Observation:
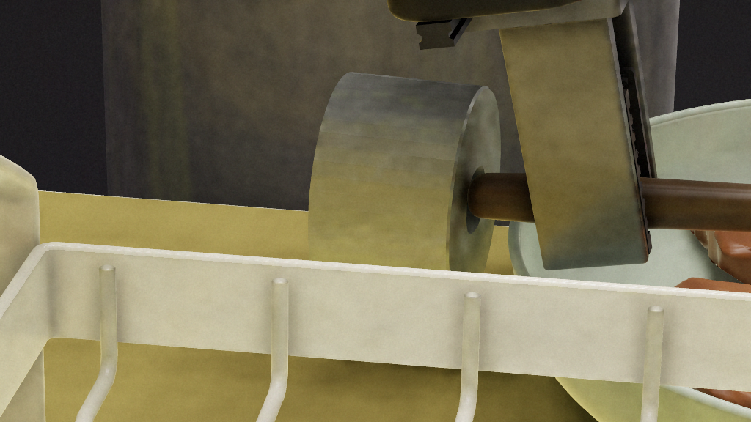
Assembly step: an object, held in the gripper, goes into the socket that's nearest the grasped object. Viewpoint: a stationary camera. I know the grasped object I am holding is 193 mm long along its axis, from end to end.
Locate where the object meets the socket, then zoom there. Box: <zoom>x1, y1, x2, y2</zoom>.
<zoom>380, 50, 640, 310</zoom>
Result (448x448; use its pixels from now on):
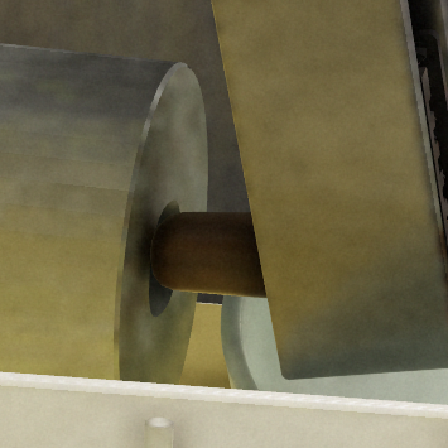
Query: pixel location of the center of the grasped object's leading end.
(155, 250)
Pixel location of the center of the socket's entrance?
(165, 258)
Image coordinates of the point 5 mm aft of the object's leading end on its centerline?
(192, 251)
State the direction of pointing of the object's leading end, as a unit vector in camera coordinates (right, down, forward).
[-0.97, -0.04, 0.25]
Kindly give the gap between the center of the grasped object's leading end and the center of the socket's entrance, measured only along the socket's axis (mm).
0.5 mm
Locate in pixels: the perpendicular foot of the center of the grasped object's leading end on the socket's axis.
(168, 258)
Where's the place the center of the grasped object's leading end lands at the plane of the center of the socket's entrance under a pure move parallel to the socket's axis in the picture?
(151, 250)
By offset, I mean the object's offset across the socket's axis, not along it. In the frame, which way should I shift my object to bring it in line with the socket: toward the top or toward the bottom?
bottom
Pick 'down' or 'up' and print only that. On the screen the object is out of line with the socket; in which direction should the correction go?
down
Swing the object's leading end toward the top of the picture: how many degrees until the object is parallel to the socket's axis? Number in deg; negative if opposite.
4
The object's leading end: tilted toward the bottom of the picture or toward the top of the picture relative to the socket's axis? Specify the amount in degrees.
Down, 4°
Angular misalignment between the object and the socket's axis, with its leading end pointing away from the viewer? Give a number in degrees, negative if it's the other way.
1
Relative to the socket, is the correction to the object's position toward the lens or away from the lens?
Away from the lens
